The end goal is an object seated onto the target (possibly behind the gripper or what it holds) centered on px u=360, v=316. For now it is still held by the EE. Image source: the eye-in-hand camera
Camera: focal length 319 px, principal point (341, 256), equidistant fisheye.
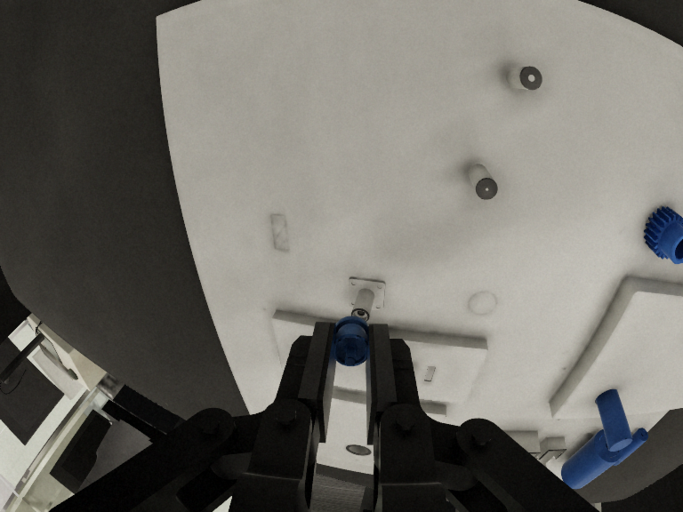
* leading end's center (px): (351, 332)
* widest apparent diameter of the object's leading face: 37 px
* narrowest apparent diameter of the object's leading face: 32 px
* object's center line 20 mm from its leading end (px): (350, 358)
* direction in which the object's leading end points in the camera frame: [0.06, -0.22, 0.97]
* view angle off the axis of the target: 43°
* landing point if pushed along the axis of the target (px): (360, 303)
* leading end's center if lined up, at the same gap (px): (351, 344)
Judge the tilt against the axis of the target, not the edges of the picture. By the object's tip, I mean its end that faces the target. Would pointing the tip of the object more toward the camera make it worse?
No
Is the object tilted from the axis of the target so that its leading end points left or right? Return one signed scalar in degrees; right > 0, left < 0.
-6
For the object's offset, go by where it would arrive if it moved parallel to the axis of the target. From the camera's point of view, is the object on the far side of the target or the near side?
The near side
